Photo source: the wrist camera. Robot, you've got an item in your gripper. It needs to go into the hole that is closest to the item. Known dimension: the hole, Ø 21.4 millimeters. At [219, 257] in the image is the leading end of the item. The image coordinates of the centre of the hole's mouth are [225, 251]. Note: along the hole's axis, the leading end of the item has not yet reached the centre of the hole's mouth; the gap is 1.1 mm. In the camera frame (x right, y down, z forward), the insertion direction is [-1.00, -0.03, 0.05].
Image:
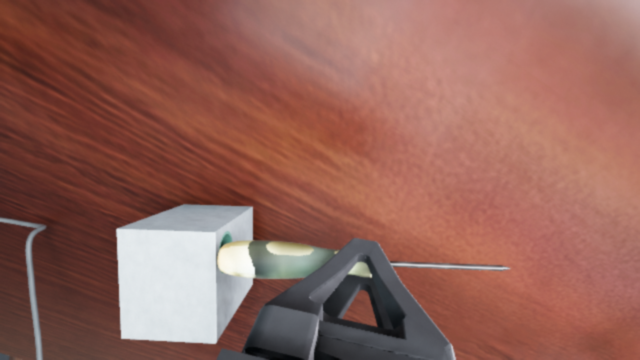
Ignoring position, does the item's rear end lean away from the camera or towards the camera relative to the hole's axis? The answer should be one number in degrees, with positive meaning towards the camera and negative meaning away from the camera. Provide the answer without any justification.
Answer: -1
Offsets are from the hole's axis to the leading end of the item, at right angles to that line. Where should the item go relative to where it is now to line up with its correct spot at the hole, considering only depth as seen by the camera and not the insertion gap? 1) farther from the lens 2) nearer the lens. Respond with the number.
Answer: 1
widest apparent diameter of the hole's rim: 37 px
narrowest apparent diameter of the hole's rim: 12 px
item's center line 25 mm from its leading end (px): [263, 259]
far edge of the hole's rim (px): [231, 252]
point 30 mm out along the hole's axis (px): [275, 253]
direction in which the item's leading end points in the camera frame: [-1.00, -0.02, 0.04]
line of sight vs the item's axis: 71°
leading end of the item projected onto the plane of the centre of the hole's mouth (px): [217, 257]
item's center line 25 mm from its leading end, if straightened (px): [263, 259]
